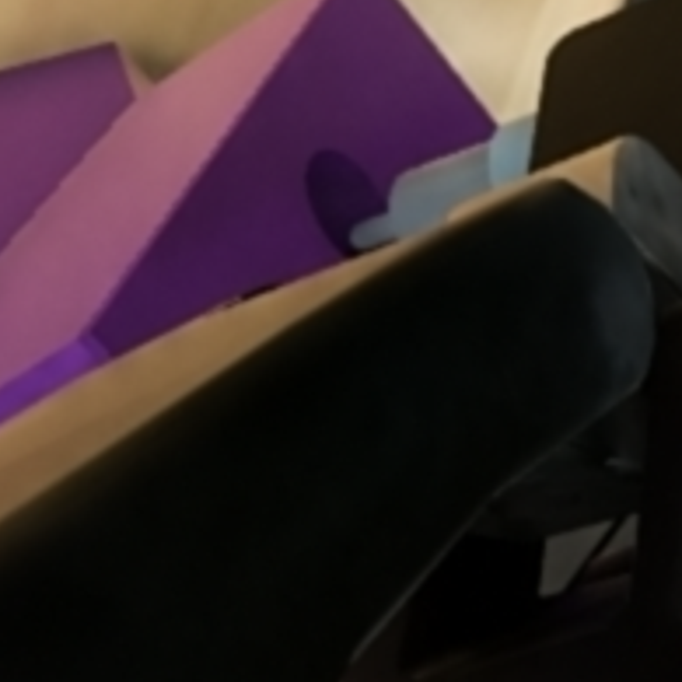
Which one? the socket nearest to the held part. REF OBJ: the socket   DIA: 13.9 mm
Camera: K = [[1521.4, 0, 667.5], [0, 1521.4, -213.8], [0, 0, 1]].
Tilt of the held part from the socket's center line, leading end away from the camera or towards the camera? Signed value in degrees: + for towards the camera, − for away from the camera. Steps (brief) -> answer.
If it were straight, the held part would be seen about 60° from end-on
It's seen about 50° from end-on
Its rear end leans 60 - 50 = 10° towards the camera, so its leading end points away from the camera
So: -10
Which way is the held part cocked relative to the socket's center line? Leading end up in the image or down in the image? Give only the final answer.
up
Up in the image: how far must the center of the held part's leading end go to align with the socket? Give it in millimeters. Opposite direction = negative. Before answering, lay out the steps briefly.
Leading end at (353, 239), socket at (350, 208)
Gap along the axis ≈ 0.2 mm
Pushed straight in, it lands at (351, 240)
Its miss has a component of 28.0 px down in the image
Scale that way ≈ 9.6 px/mm
Offset = 28.0 / 9.6 = 2.9 mm
So: 2.9
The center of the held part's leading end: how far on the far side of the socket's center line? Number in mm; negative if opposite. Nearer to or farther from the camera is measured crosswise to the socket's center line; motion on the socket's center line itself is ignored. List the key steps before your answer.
Leading end at (353, 239), socket at (350, 208)
Gap along the axis ≈ 0.2 mm
Pushed straight in, it lands at (351, 240)
Its miss has a component of 14.6 px towards the camera
Scale that way ≈ 5.0 px/mm
Offset = 14.6 / 5.0 = 2.9 mm
So: -2.9
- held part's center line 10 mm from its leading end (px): (427, 213)
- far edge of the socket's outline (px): (378, 191)
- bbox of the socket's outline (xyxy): [305, 149, 393, 269]
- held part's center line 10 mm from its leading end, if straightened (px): (428, 192)
